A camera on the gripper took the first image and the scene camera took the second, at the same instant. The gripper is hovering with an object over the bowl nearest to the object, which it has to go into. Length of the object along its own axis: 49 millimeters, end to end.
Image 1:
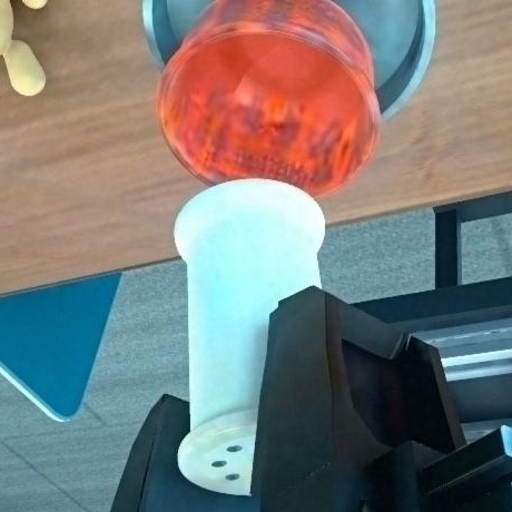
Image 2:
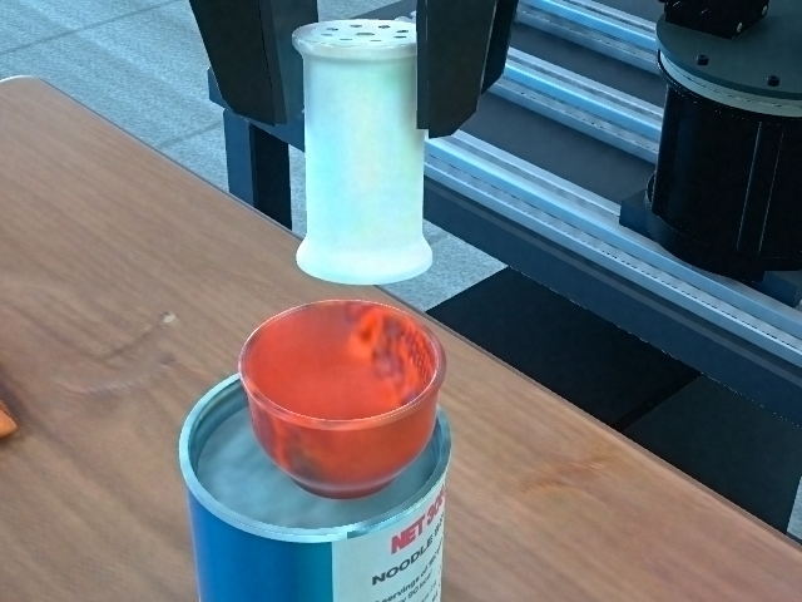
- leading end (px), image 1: x=249, y=230
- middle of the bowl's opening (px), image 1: x=266, y=125
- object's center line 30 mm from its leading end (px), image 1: x=260, y=362
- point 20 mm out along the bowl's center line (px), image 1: x=252, y=191
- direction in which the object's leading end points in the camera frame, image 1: [-0.07, -0.83, 0.55]
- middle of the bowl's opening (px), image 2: x=342, y=357
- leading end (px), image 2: x=364, y=260
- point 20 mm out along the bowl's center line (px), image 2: x=341, y=284
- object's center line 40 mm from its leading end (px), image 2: x=364, y=76
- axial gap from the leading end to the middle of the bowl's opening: 25 mm
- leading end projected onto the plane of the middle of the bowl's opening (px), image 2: x=365, y=352
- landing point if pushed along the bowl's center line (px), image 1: x=266, y=145
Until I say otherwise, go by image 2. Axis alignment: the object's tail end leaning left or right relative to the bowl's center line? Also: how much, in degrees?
0°
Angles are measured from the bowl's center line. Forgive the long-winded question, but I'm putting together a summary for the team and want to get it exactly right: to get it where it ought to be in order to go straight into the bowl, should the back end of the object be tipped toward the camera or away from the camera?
Toward
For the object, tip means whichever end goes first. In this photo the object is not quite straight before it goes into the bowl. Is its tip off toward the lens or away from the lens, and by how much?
Toward the lens, 12°
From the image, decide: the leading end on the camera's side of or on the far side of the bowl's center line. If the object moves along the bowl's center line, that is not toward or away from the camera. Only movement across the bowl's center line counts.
far side
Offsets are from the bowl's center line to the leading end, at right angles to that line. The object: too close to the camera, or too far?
Too far
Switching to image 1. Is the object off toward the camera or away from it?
away
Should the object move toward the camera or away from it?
toward
